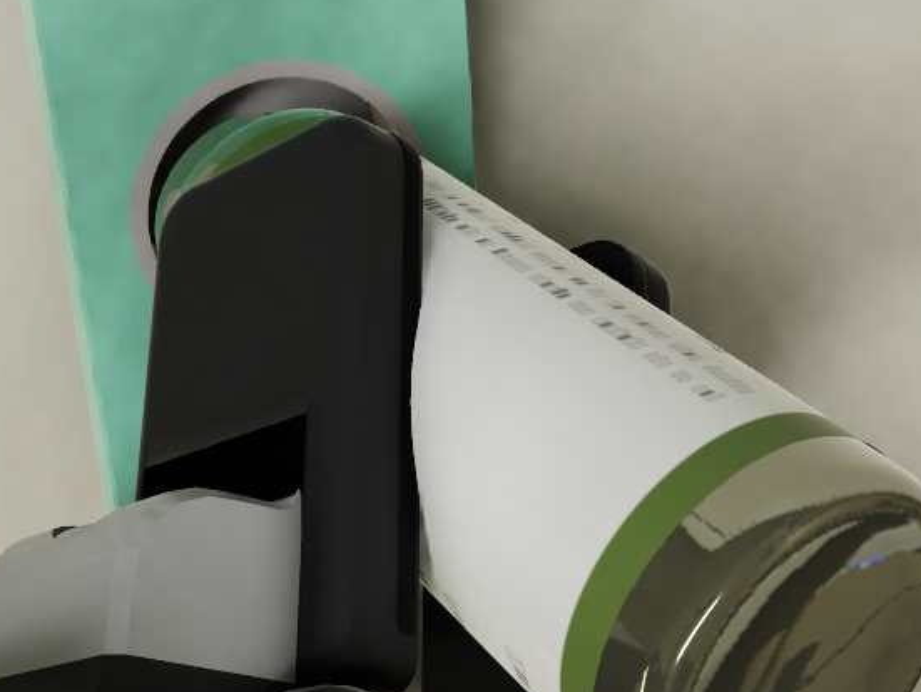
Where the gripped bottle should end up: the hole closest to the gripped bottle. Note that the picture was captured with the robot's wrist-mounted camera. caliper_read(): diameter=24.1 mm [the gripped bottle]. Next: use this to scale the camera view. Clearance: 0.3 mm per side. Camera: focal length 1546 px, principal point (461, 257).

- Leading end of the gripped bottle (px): (252, 211)
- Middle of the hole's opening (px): (285, 209)
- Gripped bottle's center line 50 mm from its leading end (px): (607, 499)
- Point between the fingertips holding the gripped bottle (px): (428, 228)
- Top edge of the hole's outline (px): (279, 77)
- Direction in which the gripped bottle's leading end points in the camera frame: [-0.55, -0.39, 0.74]
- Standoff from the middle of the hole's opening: 3.7 mm
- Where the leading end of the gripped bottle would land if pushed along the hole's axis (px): (243, 197)
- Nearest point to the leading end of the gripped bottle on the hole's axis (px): (294, 223)
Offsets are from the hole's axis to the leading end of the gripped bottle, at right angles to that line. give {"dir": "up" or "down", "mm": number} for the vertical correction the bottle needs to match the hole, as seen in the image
{"dir": "down", "mm": 1.6}
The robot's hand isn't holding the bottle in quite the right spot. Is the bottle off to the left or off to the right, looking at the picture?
It's off to the left.
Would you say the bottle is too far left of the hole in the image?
Yes
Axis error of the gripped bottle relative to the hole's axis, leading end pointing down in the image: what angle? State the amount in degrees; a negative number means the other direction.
-5
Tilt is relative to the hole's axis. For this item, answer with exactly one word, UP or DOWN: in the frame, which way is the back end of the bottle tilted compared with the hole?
DOWN
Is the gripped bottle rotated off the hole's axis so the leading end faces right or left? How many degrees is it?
Left, 15°
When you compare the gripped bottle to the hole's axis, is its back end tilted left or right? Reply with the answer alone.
Right
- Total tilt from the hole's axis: 16°
